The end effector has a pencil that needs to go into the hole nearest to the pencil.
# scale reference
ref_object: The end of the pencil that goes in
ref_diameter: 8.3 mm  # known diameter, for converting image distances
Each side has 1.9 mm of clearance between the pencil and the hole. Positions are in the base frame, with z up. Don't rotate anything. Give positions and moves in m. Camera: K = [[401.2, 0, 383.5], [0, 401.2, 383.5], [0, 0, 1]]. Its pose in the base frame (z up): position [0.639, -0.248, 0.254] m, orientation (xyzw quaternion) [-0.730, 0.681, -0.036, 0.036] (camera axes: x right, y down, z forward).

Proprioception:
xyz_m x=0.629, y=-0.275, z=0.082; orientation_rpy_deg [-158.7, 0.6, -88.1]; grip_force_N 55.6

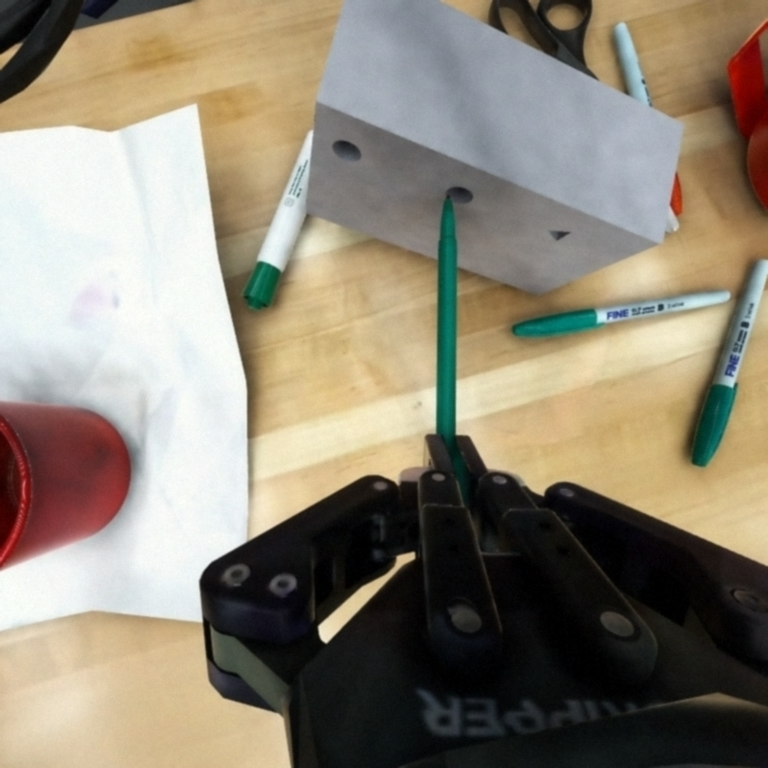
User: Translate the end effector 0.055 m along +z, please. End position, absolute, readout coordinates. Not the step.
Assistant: x=0.629, y=-0.275, z=0.137
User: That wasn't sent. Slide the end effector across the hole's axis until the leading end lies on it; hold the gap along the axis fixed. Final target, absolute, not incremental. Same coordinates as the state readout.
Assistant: x=0.628, y=-0.280, z=0.083
